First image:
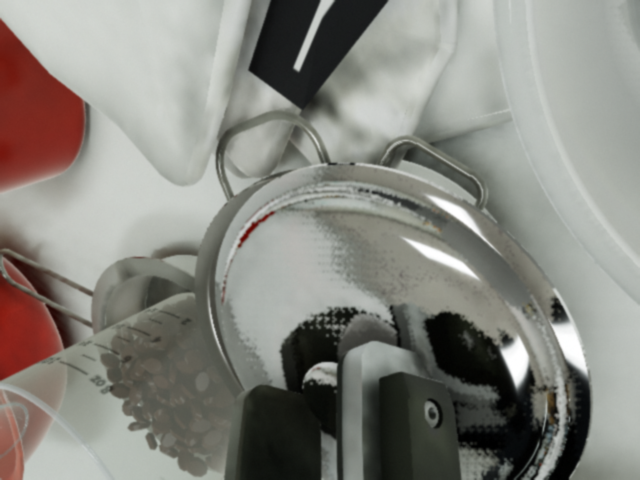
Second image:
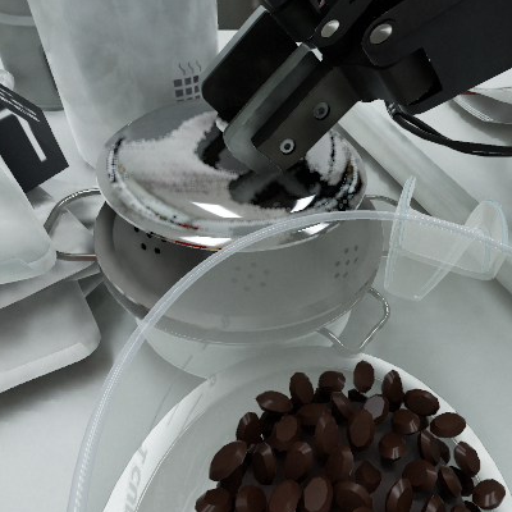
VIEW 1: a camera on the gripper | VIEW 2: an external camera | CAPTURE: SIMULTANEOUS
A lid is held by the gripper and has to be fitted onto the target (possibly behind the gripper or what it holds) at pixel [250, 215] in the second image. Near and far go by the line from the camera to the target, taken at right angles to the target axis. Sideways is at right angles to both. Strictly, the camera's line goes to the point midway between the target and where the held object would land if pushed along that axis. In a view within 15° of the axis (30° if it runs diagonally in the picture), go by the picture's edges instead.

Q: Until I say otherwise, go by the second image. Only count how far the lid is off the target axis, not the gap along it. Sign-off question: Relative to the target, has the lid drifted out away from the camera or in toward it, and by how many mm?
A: Out away from the camera, 20 mm
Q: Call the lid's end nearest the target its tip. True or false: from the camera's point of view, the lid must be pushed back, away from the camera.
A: False
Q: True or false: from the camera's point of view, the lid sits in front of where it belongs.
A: False
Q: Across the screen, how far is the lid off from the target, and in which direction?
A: 3 mm to the left
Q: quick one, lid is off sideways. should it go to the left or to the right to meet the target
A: to the right
